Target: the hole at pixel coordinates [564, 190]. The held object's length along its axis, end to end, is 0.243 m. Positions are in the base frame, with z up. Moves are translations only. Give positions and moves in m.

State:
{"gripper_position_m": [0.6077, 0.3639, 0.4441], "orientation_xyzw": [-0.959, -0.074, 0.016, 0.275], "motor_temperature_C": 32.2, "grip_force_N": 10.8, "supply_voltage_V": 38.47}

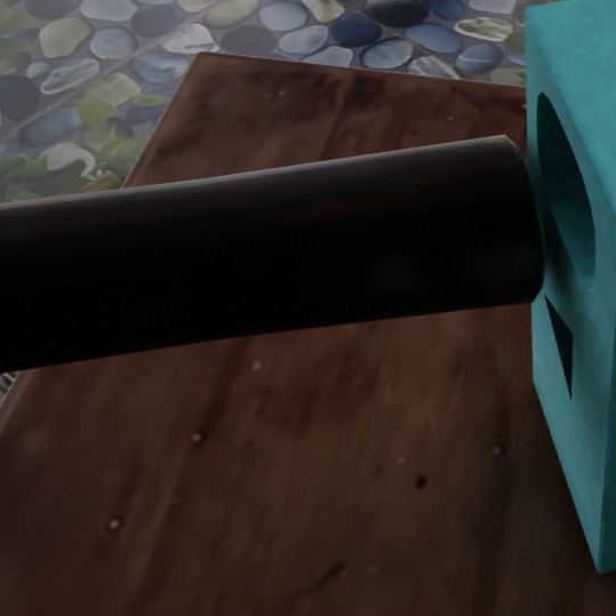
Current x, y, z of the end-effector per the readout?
[0.6077, 0.3639, 0.4441]
